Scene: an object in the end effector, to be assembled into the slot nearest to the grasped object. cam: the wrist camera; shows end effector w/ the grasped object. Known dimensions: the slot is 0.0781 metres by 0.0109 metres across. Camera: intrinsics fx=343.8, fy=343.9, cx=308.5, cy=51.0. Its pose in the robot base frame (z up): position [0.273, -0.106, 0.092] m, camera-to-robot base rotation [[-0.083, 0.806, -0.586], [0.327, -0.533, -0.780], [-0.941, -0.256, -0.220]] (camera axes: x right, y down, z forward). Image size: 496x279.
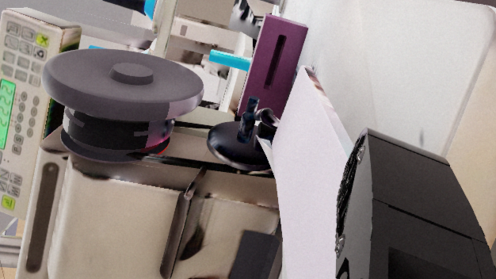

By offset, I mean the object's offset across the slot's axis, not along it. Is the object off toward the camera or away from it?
toward
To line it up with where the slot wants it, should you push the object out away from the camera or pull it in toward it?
Push out
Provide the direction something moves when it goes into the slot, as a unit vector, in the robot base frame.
[-0.74, -0.68, 0.00]
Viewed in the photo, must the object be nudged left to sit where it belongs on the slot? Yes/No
Yes
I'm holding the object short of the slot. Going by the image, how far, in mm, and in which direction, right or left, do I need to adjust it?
4.5 mm, left
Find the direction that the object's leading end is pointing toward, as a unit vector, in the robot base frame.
[-0.76, -0.65, 0.02]
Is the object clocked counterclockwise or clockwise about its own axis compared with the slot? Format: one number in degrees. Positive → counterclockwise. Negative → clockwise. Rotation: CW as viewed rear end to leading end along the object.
-2
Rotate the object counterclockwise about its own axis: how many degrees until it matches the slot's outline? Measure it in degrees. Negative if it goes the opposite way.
2
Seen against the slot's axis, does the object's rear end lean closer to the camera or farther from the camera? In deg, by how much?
farther, 2 deg
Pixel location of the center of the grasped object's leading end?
(290, 105)
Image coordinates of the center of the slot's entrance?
(274, 62)
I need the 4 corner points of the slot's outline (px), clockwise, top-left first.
(279, 34), (287, 36), (270, 90), (263, 88)
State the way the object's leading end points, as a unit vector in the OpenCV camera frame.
[-0.17, -0.27, 0.95]
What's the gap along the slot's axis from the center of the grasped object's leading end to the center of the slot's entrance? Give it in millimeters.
Unclear from this far: roughly 157 to 204 mm. A closer look would settle it.
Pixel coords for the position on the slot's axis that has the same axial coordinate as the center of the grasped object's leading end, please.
(288, 119)
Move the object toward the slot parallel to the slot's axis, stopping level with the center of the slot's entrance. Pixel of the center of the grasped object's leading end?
(276, 53)
